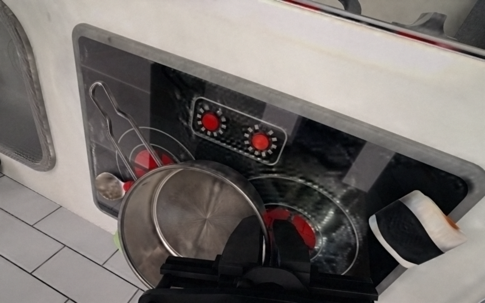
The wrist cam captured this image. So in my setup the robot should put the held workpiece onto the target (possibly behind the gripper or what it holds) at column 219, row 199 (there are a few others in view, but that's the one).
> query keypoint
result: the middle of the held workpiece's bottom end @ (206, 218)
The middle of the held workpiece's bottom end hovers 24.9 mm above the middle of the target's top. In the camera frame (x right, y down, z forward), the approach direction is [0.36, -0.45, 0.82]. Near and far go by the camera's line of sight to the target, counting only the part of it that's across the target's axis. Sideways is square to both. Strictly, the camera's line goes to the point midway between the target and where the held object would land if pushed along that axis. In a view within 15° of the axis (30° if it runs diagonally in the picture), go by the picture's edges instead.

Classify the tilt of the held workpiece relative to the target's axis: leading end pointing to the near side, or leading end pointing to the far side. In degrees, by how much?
far side, 18°
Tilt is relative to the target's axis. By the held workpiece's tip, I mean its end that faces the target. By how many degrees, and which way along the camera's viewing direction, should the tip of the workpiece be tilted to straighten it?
18° toward the camera
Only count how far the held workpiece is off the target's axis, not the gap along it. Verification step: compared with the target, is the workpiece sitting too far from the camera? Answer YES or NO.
NO
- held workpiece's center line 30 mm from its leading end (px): (190, 241)
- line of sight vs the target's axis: 47°
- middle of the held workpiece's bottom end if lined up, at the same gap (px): (204, 220)
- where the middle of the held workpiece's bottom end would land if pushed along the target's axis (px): (221, 197)
